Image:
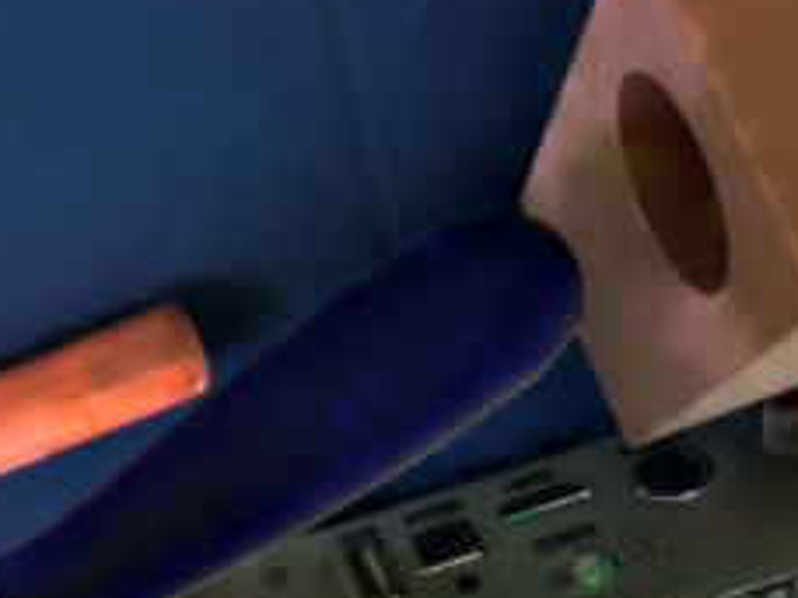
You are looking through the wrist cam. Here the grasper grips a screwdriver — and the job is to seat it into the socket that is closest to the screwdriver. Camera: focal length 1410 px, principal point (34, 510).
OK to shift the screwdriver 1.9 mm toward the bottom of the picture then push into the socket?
Not yet. That move goes the wrong way. Tilt the screwdriver's rear end 13° toward the top of the picture, pivoting on its leading end. Move the screwdriver 1.9 mm toward the top of the picture. Then slide it straight in.
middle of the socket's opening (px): (670, 185)
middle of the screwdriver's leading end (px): (560, 249)
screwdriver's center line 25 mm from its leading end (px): (353, 393)
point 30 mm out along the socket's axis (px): (383, 301)
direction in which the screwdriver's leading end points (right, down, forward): [0.81, -0.57, -0.15]
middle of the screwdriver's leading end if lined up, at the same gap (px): (553, 232)
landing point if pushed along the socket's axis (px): (677, 202)
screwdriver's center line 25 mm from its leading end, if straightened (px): (326, 343)
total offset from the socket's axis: 1.9 mm
